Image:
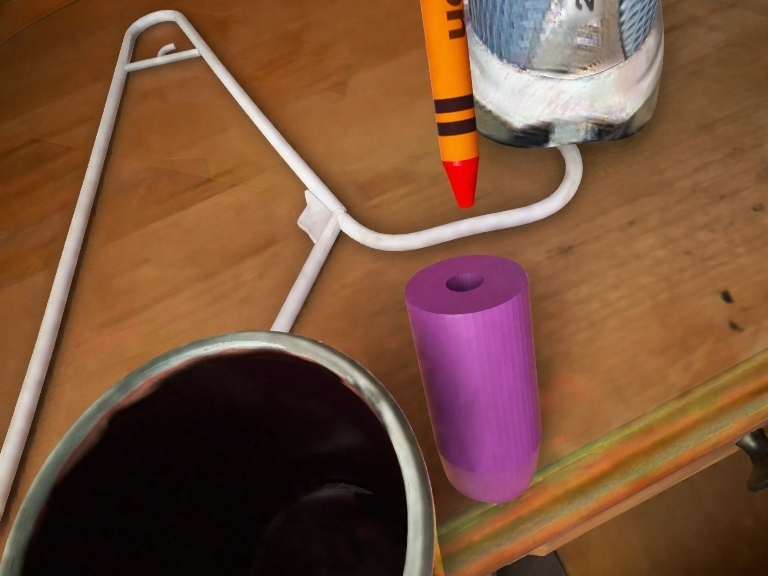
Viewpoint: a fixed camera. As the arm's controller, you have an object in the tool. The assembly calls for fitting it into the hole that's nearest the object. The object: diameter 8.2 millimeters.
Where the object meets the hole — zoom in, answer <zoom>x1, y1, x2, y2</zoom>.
<zoom>320, 50, 580, 310</zoom>
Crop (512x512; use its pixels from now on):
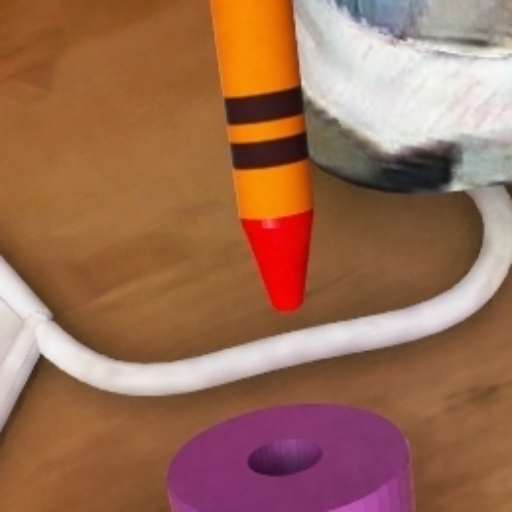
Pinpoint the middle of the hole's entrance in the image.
x=284, y=457
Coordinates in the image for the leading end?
x=288, y=309
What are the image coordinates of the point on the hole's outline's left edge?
x=247, y=462
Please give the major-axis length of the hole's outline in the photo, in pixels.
76 px
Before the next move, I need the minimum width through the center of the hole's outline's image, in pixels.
35 px
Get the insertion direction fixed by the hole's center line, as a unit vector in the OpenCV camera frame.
[0.20, 0.87, 0.46]
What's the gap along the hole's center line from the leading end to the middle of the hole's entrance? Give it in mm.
18 mm
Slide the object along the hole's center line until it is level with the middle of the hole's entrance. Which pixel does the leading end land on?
x=307, y=448
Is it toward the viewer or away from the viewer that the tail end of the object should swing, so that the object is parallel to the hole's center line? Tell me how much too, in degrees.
Toward, 4.8 degrees
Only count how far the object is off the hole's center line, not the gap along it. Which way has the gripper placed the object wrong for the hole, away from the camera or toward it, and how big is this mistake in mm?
Away from the camera, 1 mm.
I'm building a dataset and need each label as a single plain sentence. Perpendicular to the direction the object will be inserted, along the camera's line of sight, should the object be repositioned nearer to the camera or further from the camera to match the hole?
It should be repositioned nearer to the camera.
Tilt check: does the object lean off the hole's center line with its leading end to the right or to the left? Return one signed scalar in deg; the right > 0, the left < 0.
-1.1
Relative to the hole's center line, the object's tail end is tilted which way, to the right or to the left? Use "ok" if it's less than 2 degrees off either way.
ok
